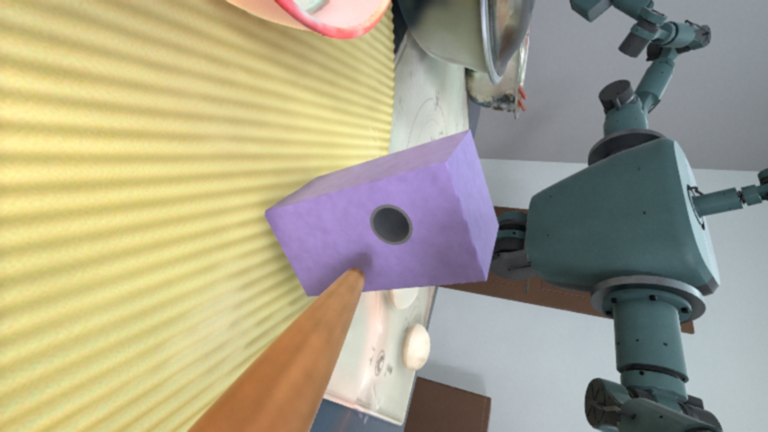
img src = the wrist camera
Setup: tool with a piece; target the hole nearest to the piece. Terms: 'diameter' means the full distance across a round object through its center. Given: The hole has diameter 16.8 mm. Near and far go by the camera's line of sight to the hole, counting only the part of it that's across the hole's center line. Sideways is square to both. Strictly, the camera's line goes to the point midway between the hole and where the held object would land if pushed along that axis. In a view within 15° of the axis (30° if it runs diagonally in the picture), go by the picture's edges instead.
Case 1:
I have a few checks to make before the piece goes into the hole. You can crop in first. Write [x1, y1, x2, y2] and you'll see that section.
[210, 140, 440, 370]
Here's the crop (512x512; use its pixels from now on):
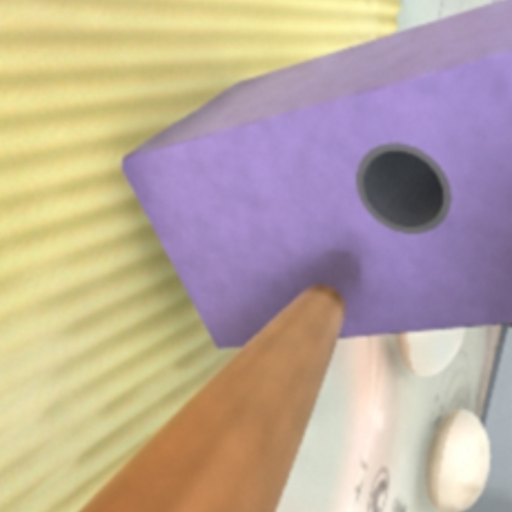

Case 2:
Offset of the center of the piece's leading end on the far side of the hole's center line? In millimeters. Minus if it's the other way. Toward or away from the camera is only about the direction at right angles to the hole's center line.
+6.8

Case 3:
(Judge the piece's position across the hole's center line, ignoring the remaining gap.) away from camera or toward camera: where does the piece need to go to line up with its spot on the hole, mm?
toward camera, 6.8 mm

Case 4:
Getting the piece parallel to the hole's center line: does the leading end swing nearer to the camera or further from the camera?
Nearer

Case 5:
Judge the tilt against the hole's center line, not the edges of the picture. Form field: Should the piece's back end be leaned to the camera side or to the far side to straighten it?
The back end should be leaned 7° to the far side.

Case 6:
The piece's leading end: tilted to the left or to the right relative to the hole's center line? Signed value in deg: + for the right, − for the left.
-3

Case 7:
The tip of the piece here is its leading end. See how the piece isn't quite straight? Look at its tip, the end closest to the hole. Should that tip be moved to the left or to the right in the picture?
Right
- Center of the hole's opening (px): (402, 189)
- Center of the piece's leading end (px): (325, 303)
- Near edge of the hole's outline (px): (424, 161)
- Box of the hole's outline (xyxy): [363, 150, 443, 227]
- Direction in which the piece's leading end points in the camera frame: [0.28, -0.38, 0.88]
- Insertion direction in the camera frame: [0.38, -0.44, 0.82]
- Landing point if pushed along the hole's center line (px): (391, 216)
